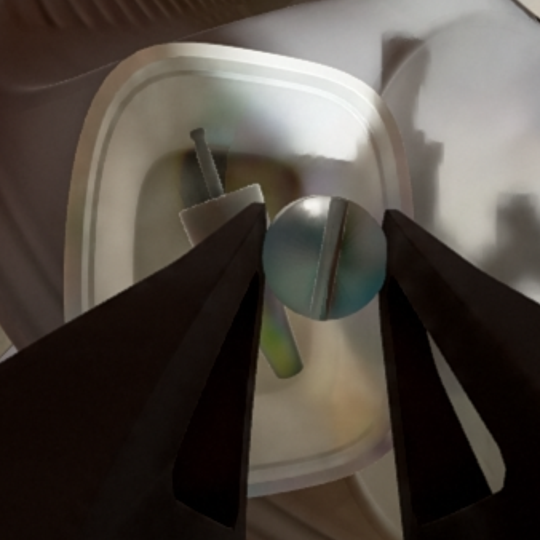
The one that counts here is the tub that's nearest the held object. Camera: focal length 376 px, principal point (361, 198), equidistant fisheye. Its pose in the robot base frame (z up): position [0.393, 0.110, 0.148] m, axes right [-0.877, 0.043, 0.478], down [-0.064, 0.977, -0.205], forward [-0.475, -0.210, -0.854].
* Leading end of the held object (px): (321, 254)
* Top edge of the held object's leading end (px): (312, 195)
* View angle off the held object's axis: 8.2°
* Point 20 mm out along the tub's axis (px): (282, 266)
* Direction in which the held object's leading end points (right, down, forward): [-0.21, 0.06, 0.97]
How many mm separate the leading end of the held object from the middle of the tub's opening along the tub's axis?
Unclear from nearly end-on: roughly 2 to 13 mm. A look from the side would help.
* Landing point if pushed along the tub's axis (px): (312, 256)
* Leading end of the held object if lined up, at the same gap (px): (264, 269)
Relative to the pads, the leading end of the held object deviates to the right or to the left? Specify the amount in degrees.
Left, 4.4°
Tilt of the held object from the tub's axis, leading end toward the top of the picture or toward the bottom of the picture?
Up
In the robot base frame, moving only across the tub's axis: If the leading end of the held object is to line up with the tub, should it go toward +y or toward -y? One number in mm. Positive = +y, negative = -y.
3
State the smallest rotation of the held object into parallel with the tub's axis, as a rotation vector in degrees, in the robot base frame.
[9, -16, 0]
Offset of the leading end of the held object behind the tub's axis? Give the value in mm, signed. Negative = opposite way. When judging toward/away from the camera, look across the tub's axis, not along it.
14
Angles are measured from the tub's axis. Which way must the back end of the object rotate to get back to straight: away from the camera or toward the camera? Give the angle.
Away from the camera, 17.5°
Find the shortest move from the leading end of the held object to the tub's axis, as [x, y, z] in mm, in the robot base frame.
[13.6, 3.3, 0.0]
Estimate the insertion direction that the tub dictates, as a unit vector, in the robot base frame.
[0.00, 0.00, -1.00]
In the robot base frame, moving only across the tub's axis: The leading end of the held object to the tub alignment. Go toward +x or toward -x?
+x
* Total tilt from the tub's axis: 18.7°
